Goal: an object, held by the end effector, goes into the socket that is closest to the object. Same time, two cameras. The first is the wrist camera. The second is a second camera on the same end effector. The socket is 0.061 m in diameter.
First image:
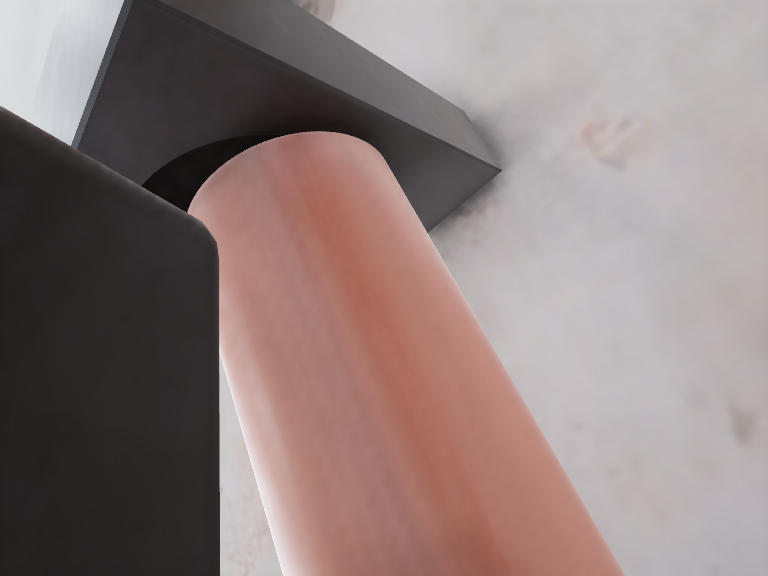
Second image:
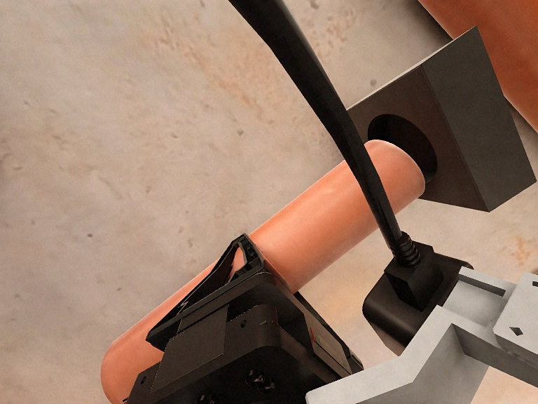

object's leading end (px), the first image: (296, 214)
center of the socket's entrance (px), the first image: (248, 216)
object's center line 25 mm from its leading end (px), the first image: (327, 288)
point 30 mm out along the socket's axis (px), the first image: (281, 307)
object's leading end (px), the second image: (390, 169)
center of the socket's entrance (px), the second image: (397, 151)
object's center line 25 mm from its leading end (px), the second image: (365, 188)
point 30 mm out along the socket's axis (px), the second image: (363, 174)
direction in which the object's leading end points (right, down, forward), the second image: [0.79, -0.62, -0.02]
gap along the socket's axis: 7 mm
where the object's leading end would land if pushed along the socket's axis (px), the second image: (398, 164)
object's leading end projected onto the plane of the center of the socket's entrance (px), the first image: (287, 194)
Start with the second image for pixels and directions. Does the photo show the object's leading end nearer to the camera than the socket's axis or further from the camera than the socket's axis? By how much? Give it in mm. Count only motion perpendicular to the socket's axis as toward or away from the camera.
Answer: 10 mm further
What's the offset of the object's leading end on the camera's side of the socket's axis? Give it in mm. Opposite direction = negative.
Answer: -10
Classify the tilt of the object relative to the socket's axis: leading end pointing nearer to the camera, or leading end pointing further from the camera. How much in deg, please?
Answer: 0.9 deg further
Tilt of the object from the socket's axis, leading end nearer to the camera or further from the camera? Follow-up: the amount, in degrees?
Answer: 0.9 deg further
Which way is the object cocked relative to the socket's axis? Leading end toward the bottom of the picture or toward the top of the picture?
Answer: up
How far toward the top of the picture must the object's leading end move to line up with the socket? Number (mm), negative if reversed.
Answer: 9
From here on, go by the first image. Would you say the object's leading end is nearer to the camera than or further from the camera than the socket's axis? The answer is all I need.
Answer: nearer
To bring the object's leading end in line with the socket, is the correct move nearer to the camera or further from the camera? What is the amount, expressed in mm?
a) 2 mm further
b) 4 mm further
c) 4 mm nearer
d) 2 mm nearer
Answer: b
